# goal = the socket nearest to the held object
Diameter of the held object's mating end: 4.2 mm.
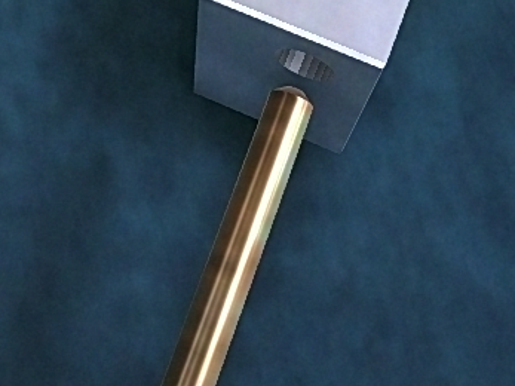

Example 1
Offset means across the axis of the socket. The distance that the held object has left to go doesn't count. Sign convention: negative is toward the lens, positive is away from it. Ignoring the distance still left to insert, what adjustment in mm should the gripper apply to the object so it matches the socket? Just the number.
3.5

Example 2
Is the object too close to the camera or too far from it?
Too close

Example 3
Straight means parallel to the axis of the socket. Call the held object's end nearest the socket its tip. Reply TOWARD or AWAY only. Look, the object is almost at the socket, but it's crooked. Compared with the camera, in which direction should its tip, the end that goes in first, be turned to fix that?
AWAY

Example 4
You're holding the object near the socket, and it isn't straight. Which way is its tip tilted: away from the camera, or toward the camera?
toward

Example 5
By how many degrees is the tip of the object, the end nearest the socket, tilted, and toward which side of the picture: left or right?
2° to the left

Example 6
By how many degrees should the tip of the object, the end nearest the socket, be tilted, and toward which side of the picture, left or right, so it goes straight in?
2° to the right

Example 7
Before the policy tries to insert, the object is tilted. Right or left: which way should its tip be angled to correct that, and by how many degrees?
Right, 2 degrees
